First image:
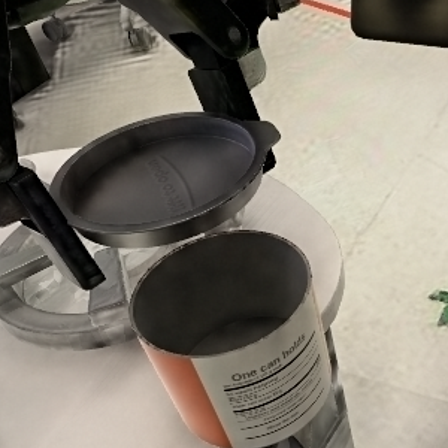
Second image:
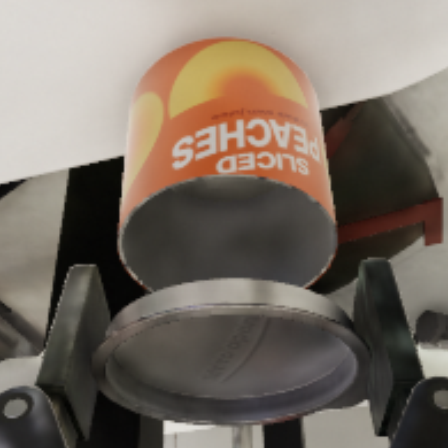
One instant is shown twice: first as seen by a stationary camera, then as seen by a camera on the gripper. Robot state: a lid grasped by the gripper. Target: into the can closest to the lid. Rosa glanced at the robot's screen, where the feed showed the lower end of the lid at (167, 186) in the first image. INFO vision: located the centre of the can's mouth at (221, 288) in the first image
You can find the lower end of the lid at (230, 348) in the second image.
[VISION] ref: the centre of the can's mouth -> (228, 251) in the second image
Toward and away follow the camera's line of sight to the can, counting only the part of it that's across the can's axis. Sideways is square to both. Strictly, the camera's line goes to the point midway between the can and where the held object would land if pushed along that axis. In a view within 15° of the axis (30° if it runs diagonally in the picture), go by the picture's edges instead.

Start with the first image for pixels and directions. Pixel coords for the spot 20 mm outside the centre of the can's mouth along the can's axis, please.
(204, 243)
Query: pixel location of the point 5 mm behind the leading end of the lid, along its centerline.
(162, 172)
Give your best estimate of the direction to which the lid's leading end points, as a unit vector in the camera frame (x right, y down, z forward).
[0.10, 0.70, 0.71]
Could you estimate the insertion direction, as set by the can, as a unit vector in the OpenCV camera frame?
[0.10, 0.71, 0.70]
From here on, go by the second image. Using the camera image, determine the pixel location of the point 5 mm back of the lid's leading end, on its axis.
(231, 366)
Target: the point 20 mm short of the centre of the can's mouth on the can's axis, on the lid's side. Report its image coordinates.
(229, 309)
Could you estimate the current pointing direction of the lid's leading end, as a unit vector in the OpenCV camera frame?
[-0.02, -0.87, 0.50]
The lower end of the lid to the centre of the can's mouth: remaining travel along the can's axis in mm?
38.1 mm
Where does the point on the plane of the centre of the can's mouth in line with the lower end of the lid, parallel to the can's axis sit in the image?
(227, 227)
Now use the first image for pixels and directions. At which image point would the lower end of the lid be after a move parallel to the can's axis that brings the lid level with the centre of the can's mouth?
(203, 275)
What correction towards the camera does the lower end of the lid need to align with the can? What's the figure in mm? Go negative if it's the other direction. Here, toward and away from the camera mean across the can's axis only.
+10.0
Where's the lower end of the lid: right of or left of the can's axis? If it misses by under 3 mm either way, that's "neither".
left
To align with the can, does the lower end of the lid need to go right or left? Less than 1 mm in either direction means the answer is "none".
right
